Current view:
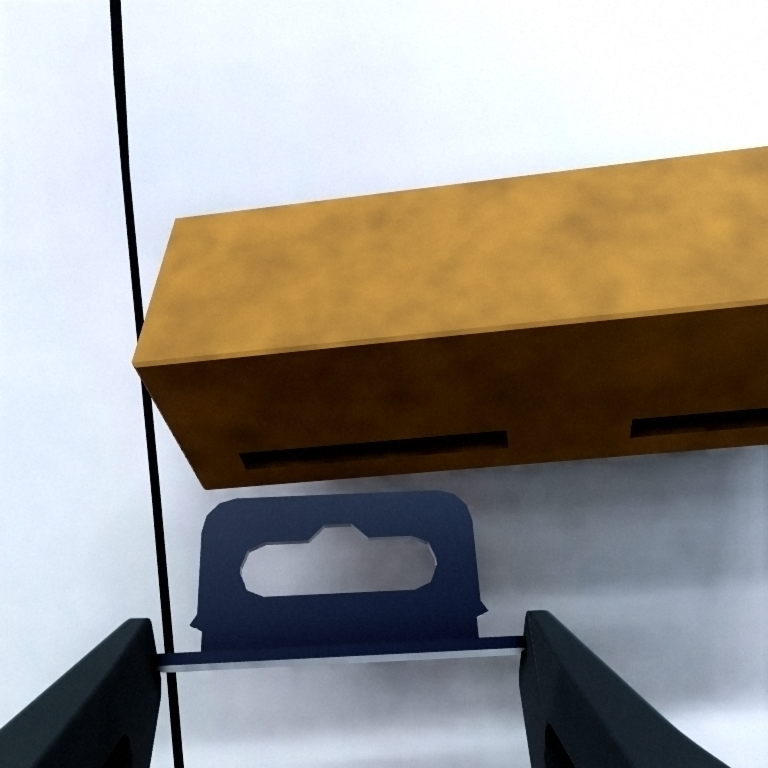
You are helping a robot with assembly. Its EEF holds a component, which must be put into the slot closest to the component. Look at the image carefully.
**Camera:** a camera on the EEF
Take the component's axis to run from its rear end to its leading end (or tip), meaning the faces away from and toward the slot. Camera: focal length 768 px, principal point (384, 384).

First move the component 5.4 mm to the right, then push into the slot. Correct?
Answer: Not yet. Tilt the component's rear end 4° to the left and 16° toward the viewer, pivoting on its leading end. Twist it 9° anticlockwise, as seen from its rear end. Then make that move, and push it straight in.
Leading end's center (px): (337, 495)
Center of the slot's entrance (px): (372, 450)
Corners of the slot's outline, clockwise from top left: (238, 453), (507, 430), (508, 447), (246, 469)
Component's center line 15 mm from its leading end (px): (339, 594)
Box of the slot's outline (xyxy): [238, 430, 508, 469]
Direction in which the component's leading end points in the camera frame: [-0.05, -0.90, 0.43]
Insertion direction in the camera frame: [0.00, -0.75, 0.66]
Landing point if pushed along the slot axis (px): (339, 449)
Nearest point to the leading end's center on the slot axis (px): (371, 497)
